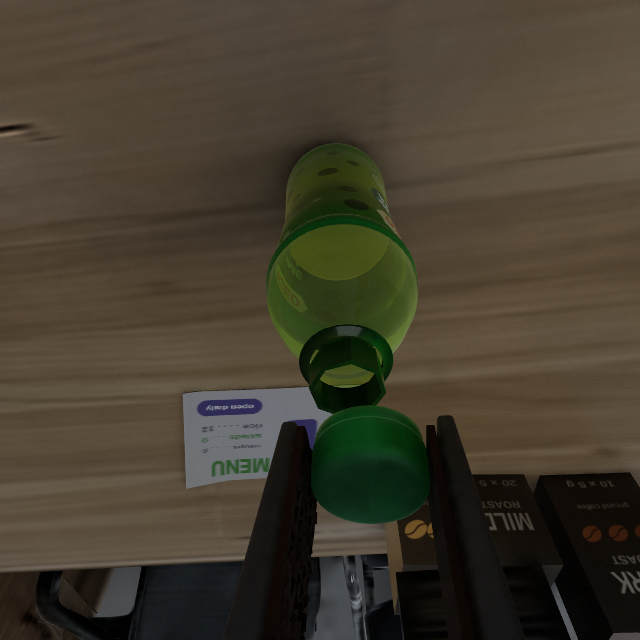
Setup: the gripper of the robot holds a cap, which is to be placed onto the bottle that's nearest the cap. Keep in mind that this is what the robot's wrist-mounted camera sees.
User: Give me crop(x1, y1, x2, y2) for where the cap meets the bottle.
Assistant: crop(270, 300, 520, 550)
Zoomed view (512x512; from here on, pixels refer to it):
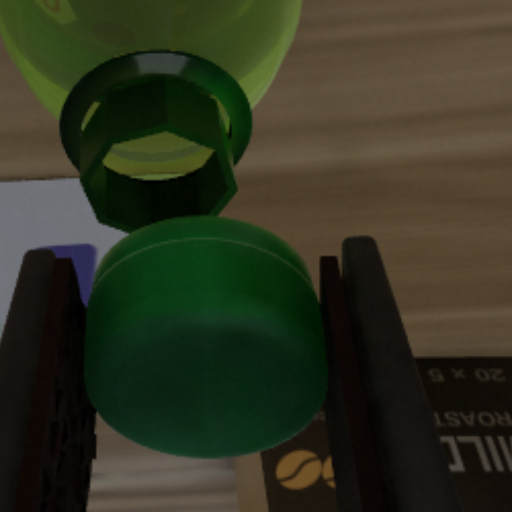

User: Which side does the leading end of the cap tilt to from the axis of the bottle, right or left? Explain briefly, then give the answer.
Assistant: Leading end at [201, 294]
10 mm back along its center line: [203, 358]
If it were straight, that would be at [208, 358]
The difference has a component of 4.3 px left
At about 8.1 px/mm, that's 4.3 / 8.1 = 0.5 mm
Its rear end leans asin(0.5 / 10) = 3° that way, so its leading end points right
So: Right

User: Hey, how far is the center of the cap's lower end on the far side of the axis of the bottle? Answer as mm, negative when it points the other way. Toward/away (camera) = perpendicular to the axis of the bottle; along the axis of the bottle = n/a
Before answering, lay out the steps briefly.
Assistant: Leading end at [201, 294], bottle at [158, 185]
Gap along the axis ≈ 23.1 mm
Pushed straight on, it lands at [189, 174]
Its miss has a component of 8.6 px to the near side
Scale that way ≈ 4.77 px/mm
Offset = 8.6 / 4.77 = 1.8 mm
So: -1.8

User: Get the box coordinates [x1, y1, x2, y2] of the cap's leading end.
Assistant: [92, 215, 313, 363]

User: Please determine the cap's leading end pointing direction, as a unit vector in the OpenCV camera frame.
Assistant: [0.06, -0.56, 0.82]

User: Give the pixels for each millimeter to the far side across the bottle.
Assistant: 4.7
